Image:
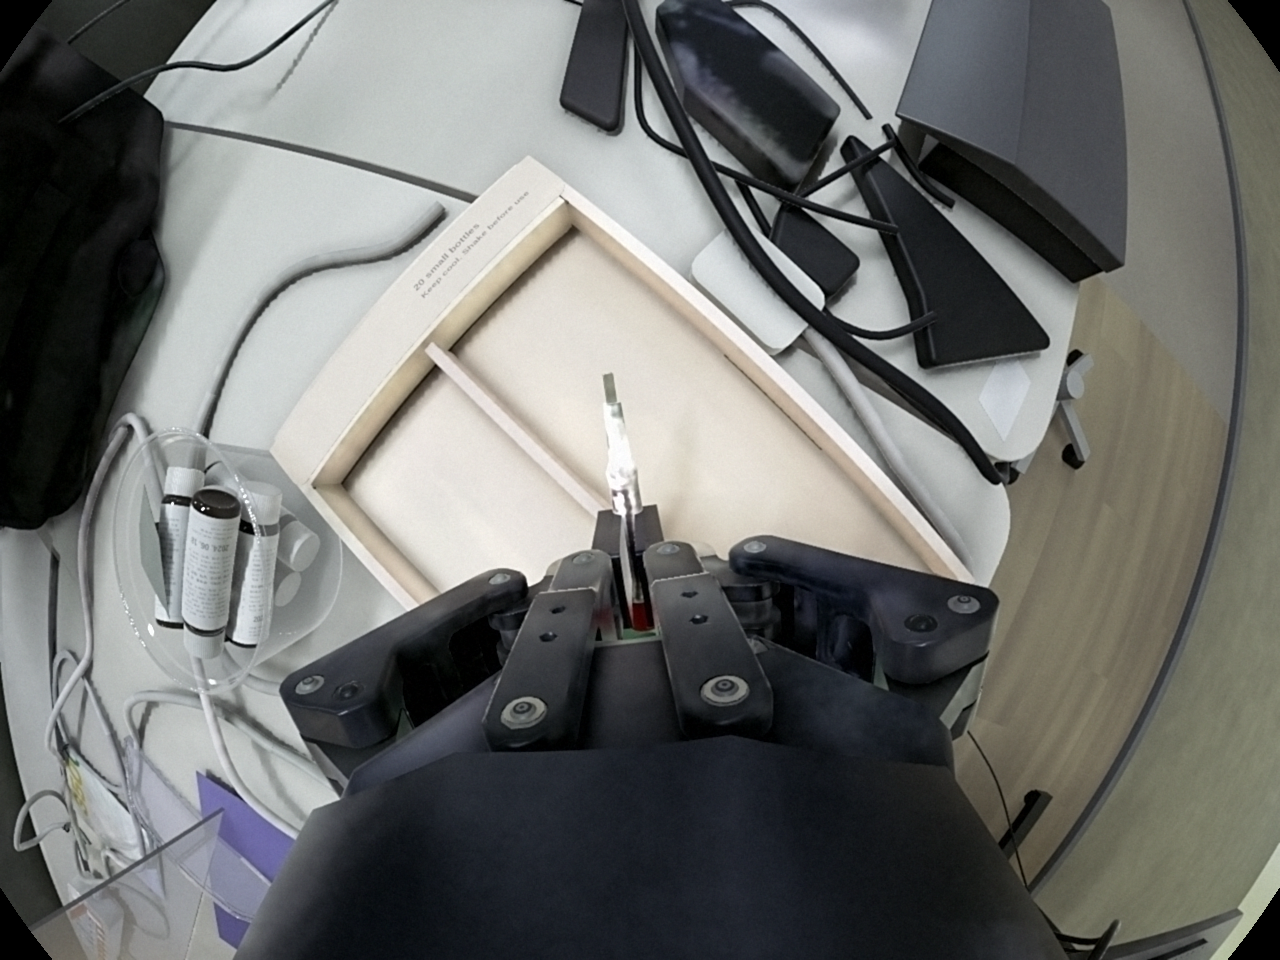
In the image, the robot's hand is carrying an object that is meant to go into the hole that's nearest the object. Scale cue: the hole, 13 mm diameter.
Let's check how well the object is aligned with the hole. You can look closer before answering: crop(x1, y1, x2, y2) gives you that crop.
crop(500, 450, 740, 690)
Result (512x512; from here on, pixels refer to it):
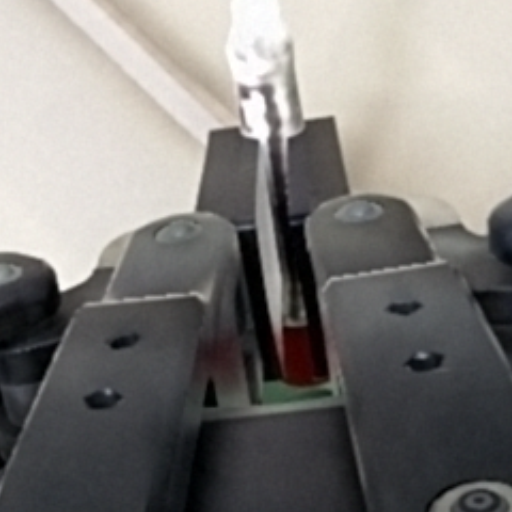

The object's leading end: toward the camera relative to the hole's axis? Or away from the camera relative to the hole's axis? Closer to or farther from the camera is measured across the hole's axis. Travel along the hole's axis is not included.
toward

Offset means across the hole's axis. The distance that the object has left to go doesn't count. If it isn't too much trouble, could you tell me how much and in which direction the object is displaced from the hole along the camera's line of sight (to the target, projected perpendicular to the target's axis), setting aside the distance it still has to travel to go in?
3.3 mm toward the camera

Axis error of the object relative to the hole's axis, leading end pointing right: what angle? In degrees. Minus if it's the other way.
0

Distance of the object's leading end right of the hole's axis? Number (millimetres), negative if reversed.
+0.1

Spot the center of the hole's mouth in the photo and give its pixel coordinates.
(316, 411)

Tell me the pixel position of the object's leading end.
(310, 374)

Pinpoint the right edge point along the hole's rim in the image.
(356, 405)

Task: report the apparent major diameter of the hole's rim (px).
82 px

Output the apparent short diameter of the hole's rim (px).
45 px

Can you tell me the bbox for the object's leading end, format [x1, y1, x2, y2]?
[272, 354, 348, 395]

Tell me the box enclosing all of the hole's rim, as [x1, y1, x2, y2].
[275, 388, 356, 435]

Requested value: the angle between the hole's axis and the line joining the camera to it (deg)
56°

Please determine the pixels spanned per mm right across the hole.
6.3

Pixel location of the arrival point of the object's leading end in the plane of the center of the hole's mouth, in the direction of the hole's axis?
(318, 423)

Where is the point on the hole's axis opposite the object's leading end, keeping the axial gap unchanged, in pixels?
(308, 363)

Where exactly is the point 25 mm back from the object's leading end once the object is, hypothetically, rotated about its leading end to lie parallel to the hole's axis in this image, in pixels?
(288, 229)
